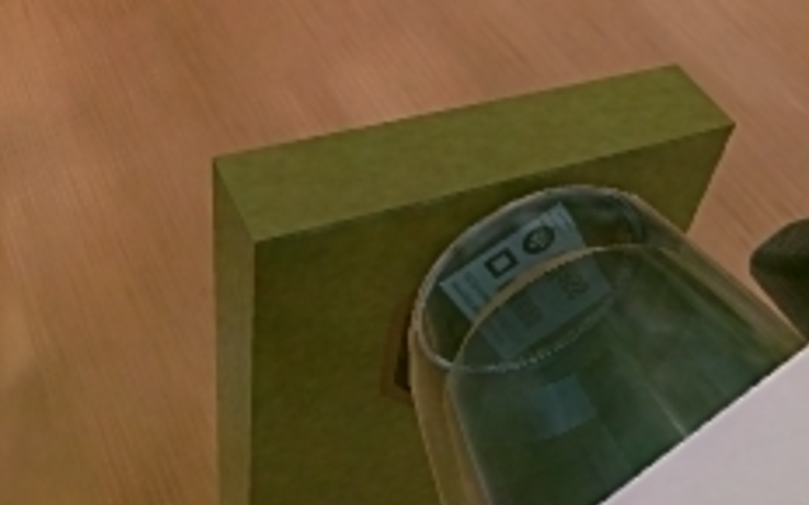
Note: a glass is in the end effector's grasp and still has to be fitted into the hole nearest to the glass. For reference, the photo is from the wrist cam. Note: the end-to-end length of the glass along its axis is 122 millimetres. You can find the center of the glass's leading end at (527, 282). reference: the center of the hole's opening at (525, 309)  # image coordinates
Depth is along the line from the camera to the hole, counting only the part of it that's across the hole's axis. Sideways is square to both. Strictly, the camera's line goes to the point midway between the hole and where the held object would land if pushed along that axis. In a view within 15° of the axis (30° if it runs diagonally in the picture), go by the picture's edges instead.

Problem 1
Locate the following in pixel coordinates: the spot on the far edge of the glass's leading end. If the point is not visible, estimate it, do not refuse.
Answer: (564, 338)

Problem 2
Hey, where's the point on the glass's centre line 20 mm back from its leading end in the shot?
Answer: (579, 361)

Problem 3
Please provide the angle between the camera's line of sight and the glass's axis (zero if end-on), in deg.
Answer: 54.8

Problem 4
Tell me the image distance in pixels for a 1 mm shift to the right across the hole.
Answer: 5.0

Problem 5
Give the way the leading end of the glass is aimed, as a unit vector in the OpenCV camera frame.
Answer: [-0.44, -0.64, 0.62]

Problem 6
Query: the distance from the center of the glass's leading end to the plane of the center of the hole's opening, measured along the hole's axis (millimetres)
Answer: 4

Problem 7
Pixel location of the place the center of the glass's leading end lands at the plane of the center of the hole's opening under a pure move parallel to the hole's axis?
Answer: (515, 266)

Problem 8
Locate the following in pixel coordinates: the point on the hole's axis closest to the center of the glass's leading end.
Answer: (536, 324)

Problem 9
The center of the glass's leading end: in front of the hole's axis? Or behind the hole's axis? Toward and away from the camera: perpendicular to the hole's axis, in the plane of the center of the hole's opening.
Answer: in front

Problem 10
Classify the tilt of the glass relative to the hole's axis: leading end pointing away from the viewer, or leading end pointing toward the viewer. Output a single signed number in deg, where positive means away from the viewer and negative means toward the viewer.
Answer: +4.8

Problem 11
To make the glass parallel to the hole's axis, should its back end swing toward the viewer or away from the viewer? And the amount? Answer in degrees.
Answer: 4.8° away
